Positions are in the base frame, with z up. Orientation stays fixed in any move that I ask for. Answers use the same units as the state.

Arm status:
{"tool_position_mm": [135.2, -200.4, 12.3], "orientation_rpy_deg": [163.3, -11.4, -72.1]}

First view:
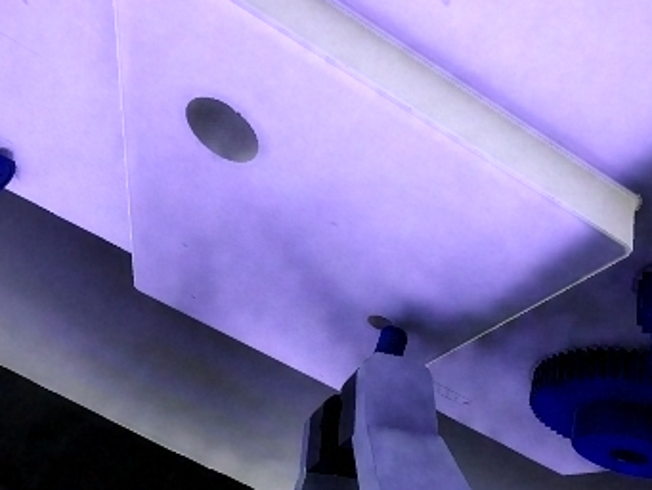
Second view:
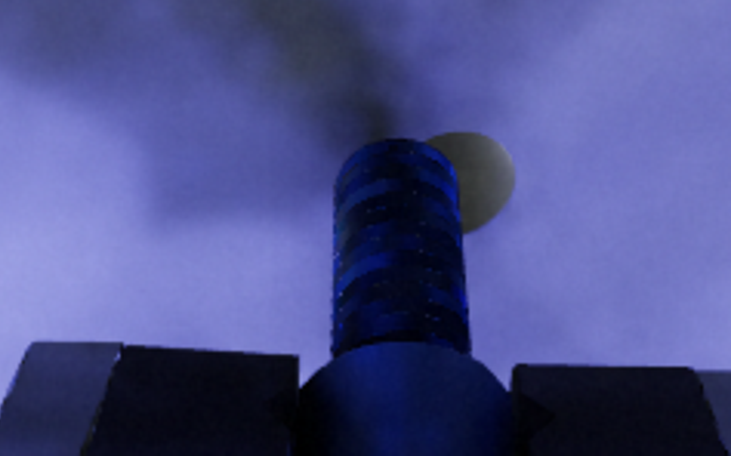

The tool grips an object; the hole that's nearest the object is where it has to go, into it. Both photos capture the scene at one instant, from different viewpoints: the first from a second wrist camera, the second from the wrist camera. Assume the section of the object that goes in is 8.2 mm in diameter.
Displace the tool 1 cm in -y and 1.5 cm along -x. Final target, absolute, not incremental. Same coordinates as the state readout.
[120.2, -210.4, 12.3]
